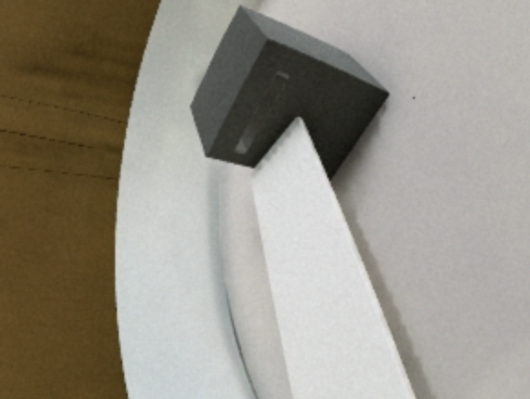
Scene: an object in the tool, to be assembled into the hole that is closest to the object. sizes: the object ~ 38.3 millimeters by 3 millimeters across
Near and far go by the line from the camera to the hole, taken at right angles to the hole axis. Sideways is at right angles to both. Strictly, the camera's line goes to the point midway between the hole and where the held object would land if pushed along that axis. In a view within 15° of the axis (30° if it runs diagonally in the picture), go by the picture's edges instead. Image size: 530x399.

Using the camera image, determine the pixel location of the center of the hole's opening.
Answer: (260, 114)

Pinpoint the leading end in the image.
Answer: (275, 146)

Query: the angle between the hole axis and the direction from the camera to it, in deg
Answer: 34

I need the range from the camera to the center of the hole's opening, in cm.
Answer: 20.4 cm

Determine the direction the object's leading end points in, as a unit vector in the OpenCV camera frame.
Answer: [-0.19, -0.69, 0.70]

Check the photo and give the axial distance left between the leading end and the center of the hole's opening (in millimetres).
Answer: 1.2

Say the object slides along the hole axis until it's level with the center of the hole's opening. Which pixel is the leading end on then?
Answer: (274, 145)

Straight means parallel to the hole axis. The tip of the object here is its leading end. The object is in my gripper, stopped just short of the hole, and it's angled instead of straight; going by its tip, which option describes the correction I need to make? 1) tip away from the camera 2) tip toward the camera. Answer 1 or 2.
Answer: 2

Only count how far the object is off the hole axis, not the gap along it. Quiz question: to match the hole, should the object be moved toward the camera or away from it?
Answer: Toward it

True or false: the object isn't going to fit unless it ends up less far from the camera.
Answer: True

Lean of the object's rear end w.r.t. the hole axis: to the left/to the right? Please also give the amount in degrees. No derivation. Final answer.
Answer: 6 degrees left

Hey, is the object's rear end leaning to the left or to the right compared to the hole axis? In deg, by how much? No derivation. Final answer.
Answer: 6 degrees left

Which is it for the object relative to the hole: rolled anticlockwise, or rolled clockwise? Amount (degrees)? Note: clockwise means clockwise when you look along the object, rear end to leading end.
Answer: 10 degrees clockwise
